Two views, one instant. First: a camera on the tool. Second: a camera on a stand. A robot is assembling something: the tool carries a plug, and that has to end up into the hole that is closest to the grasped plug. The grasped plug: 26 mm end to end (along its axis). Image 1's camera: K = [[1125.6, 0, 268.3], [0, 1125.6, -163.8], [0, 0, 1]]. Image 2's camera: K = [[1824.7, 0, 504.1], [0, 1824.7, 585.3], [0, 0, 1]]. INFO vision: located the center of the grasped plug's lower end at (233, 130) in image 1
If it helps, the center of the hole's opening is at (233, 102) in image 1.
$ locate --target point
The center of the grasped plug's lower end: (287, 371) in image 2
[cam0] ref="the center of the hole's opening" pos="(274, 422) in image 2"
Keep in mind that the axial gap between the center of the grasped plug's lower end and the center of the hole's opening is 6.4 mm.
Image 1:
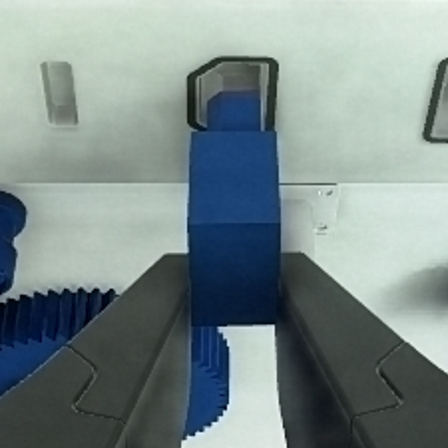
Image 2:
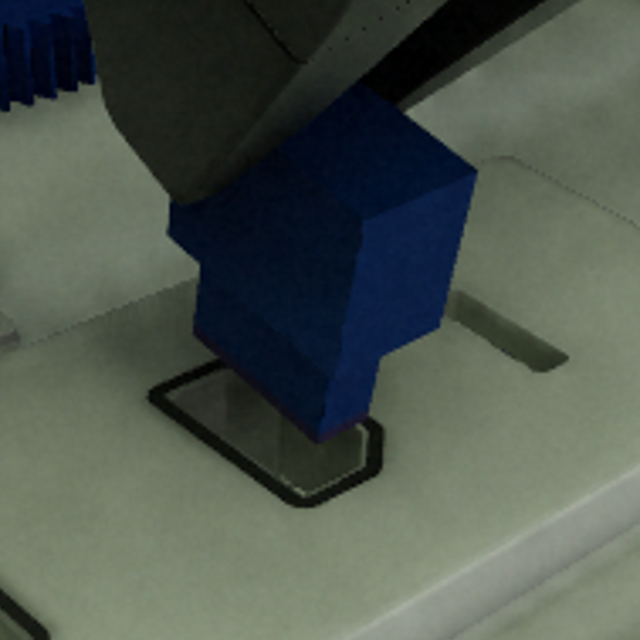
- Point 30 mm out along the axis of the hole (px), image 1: (232, 283)
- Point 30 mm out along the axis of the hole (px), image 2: (277, 116)
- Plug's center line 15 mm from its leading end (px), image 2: (310, 236)
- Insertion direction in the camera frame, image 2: [-0.09, 0.75, 0.65]
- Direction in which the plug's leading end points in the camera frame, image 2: [-0.21, 0.65, 0.73]
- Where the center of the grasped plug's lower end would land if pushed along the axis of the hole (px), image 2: (286, 431)
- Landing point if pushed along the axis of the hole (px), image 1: (233, 95)
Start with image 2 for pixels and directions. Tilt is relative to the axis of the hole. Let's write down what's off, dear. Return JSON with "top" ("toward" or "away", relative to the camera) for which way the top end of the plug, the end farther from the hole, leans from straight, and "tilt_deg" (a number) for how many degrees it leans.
{"top": "toward", "tilt_deg": 7.6}
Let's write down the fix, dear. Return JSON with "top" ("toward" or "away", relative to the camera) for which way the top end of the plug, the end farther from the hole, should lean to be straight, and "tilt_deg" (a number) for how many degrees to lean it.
{"top": "away", "tilt_deg": 7.6}
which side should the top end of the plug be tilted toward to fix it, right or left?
left
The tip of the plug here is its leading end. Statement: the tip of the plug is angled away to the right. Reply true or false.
false
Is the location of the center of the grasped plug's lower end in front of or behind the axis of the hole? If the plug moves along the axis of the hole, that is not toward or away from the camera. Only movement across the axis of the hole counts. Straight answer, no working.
In front
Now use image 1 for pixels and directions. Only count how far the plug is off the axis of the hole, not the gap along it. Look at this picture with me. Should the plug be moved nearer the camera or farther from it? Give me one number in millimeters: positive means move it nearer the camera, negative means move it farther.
-1.7 mm
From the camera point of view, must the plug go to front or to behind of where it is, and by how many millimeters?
To behind, 1.7 mm
